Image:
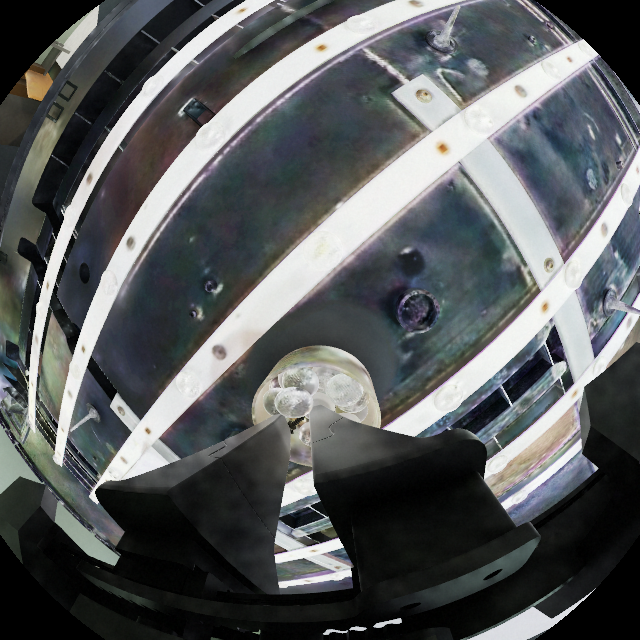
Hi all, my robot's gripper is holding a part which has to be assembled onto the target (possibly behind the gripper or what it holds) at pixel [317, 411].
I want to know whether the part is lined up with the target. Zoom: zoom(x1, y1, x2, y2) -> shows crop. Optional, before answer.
zoom(240, 320, 360, 440)
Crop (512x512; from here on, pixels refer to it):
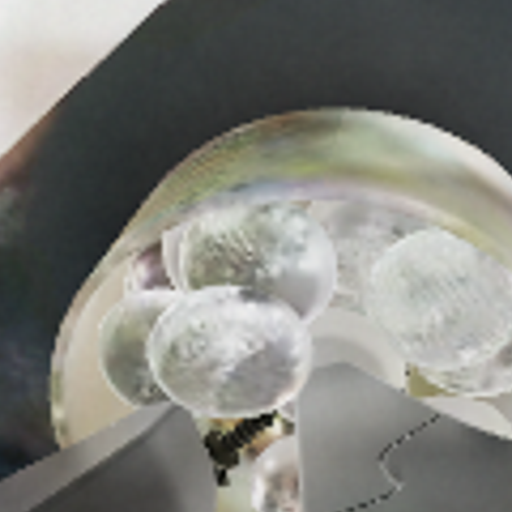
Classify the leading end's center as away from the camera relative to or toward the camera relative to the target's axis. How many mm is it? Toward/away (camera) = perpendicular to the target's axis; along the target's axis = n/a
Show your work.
Leading end at (230, 348), target at (328, 390)
Gap along the axis ≈ 6.9 mm
Pushed straight on, it lands at (242, 312)
Its miss has a component of 55.1 px toward the camera
Scale that way ≈ 7.97 px/mm
Offset = 55.1 / 7.97 = 6.9 mm
=> toward, 6.9 mm
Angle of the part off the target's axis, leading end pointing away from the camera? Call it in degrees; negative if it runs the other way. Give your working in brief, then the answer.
Leading end at (230, 348)
10 mm back along its center line: (229, 418)
If it were straight, that would be at (210, 407)
The difference has a component of 6.8 px away from the camera
At about 8.73 px/mm, that's 6.8 / 8.73 = 0.8 mm
Its rear end leans asin(0.8 / 10) = 5° that way, so its leading end points toward the camera
=> -5
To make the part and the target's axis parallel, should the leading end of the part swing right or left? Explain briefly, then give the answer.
Leading end at (230, 348)
10 mm back along its center line: (229, 418)
If it were straight, that would be at (210, 407)
The difference has a component of 20.7 px right
At about 11.28 px/mm, that's 20.7 / 11.28 = 1.8 mm
Its rear end leans asin(1.8 / 10) = 10° that way, so its leading end points left
=> right
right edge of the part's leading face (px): (310, 359)
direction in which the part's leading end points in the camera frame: [-0.07, -0.37, 0.93]
